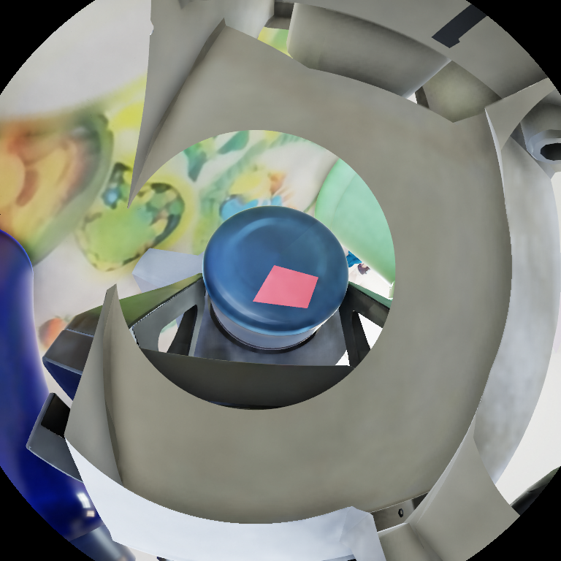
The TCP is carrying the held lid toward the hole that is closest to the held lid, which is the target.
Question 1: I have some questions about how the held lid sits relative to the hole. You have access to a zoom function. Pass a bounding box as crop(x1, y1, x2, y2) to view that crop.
crop(160, 180, 400, 420)
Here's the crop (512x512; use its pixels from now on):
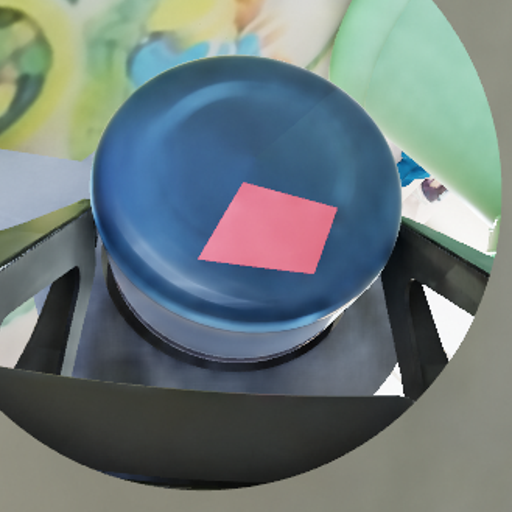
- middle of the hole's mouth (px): (230, 248)
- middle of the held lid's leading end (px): (235, 239)
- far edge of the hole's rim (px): (250, 158)
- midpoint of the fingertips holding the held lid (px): (244, 229)
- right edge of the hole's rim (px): (354, 275)
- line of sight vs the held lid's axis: 26°
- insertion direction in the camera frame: [-0.16, 0.59, 0.79]
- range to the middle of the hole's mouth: 14.5 cm
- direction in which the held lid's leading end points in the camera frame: [-0.15, 0.47, 0.87]
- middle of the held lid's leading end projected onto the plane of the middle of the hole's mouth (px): (232, 250)
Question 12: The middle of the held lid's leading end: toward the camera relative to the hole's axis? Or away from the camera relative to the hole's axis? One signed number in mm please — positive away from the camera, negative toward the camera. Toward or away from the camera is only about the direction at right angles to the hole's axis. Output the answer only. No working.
-0.6
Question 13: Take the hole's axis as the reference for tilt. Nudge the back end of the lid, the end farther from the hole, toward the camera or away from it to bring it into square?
Away from it
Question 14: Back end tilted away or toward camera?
toward
